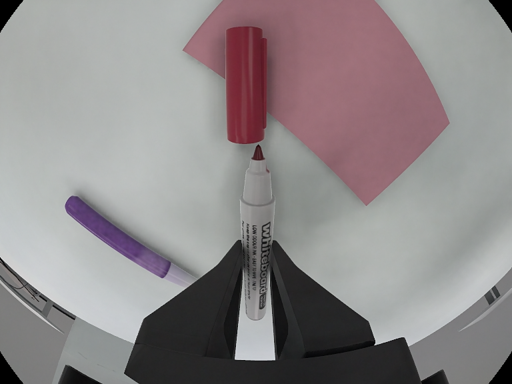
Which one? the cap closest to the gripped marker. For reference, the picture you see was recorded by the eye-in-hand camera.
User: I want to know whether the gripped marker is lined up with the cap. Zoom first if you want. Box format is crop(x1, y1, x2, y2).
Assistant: crop(210, 110, 310, 210)
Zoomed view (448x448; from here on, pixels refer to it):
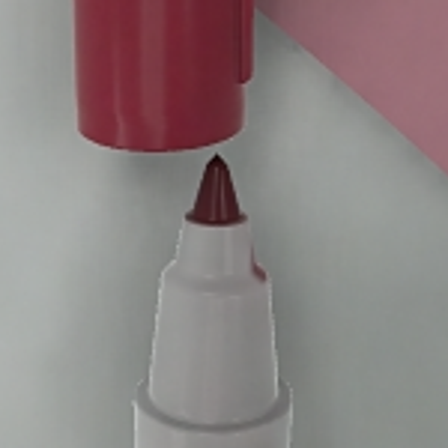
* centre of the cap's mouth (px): [161, 123]
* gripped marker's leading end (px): [217, 153]
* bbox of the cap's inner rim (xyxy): [87, 102, 234, 149]
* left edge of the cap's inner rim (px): [86, 125]
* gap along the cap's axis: 2.5 mm
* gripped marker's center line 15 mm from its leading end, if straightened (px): [216, 294]
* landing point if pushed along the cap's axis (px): [217, 127]
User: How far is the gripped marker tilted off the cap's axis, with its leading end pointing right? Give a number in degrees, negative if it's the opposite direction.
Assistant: 1
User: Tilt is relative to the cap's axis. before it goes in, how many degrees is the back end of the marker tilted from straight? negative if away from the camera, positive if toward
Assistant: +7°
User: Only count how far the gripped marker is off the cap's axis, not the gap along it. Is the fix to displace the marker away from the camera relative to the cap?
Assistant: Yes
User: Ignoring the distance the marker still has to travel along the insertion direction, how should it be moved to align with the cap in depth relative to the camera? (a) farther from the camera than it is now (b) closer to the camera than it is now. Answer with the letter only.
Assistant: a
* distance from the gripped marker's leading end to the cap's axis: 5.3 mm
